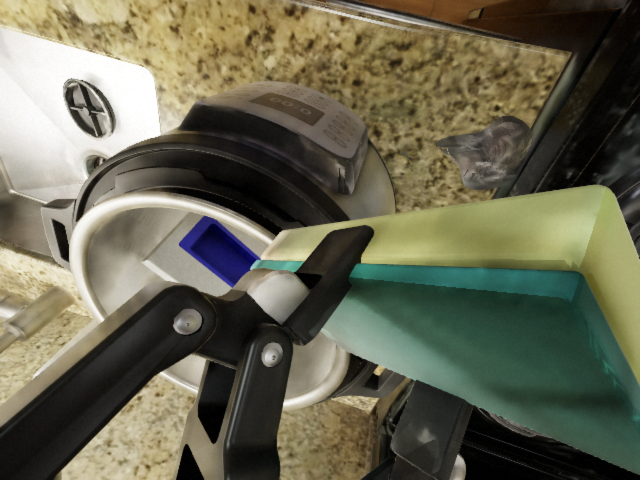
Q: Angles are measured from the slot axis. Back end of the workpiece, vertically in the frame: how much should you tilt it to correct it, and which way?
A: 4°, up
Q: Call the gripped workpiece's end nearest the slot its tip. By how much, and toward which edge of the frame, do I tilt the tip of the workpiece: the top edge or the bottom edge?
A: 4° toward the bottom edge
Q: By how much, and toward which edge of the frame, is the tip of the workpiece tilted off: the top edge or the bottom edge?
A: 4° toward the top edge
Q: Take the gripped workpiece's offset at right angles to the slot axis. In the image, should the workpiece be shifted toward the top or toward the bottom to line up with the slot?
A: Toward the top
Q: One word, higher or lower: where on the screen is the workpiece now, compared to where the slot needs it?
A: lower
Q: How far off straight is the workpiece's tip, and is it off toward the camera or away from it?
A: 2°, away from the camera
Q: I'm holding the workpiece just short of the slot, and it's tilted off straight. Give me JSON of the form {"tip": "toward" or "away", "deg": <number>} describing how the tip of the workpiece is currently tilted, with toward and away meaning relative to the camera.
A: {"tip": "away", "deg": 2}
